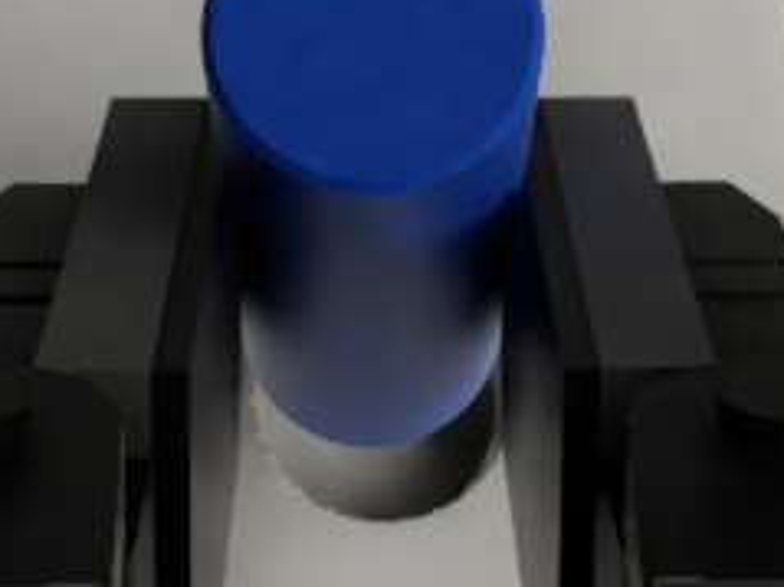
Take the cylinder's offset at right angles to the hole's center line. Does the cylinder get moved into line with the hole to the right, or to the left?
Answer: right
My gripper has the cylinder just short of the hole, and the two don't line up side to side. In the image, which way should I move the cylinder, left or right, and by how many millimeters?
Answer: Right, 2.0 mm
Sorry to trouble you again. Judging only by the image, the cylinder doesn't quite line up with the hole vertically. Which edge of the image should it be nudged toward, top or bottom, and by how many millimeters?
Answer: Bottom, 2.2 mm
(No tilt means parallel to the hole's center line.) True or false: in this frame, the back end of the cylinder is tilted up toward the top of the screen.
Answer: True
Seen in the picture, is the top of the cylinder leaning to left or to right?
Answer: left
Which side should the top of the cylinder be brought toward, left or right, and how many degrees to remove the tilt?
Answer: Right, 7°
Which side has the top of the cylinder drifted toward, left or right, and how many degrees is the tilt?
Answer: Left, 7°
